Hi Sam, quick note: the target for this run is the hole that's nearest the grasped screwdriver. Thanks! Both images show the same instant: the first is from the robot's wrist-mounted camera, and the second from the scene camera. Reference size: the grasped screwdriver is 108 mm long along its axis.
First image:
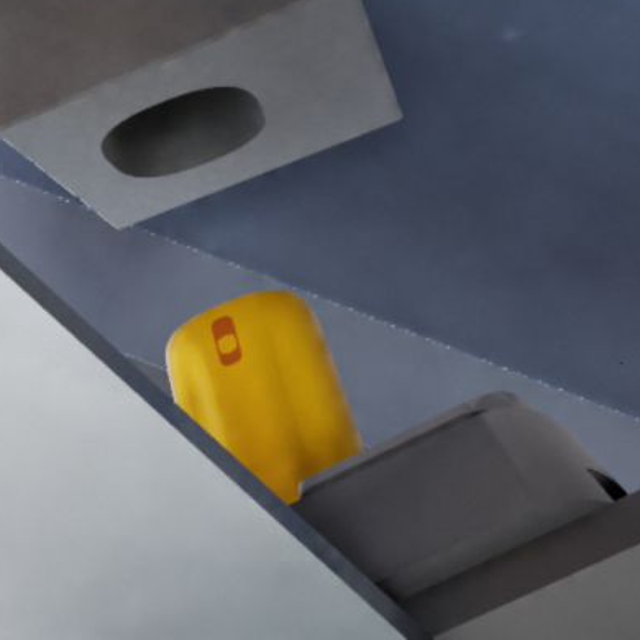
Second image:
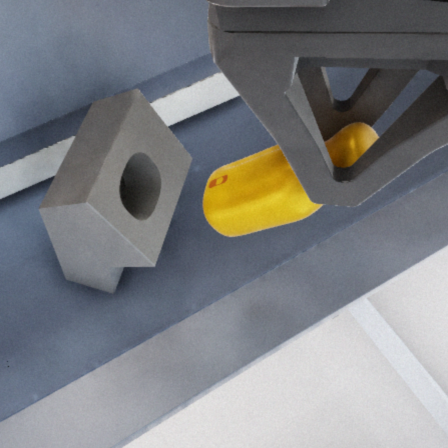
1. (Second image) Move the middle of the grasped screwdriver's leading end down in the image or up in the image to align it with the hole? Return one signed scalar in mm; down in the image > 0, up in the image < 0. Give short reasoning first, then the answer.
Leading end at (219, 204), hole at (141, 186)
Gap along the axis ≈ 31.3 mm
Pushed straight in, it lands at (156, 210)
Its miss has a component of 26.2 px down in the image
Scale that way ≈ 2.35 px/mm
Offset = 26.2 / 2.35 = 11.1 mm
=> -11.1

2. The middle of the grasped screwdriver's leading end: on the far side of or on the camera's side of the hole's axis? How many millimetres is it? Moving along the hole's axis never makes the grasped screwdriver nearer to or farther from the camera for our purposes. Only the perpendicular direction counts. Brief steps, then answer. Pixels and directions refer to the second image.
The second image: leading end at (219, 204), hole at (141, 186)
The first image: leading end at (238, 325), hole at (184, 134)
Let g be the gap along the axis, d the offset away from the second image's camera, and s the offset downward in the second image
s ≈ 11.2 mm
In the second image it looks 29.3 mm out along the axis: 0.77 g + 0.63 d - 0.02 s = 29.3
In the first image it looks 0.1 mm across the axis (right is positive): 0.8 d - 0.59 s = 0.1
Solving: g = 31.5 mm, d = 8.4 mm
=> 8.4 mm to the far side

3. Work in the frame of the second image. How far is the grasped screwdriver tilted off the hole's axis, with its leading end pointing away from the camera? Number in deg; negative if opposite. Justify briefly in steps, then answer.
If it were straight, the grasped screwdriver would be seen about 59° from end-on
It's seen about 52° from end-on
Its back end leans 59 - 52 = 7° towards the camera, so its leading end points away from the camera
=> +7
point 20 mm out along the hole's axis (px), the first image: (213, 237)
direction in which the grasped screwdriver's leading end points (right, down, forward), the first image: [-0.26, -0.81, 0.52]
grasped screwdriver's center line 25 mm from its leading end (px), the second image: (272, 187)
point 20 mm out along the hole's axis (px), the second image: (180, 180)
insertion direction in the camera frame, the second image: [-0.78, 0.08, 0.62]
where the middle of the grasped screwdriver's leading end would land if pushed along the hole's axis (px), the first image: (195, 171)

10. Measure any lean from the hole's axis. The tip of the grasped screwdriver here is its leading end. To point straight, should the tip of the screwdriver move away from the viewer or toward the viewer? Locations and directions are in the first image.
toward
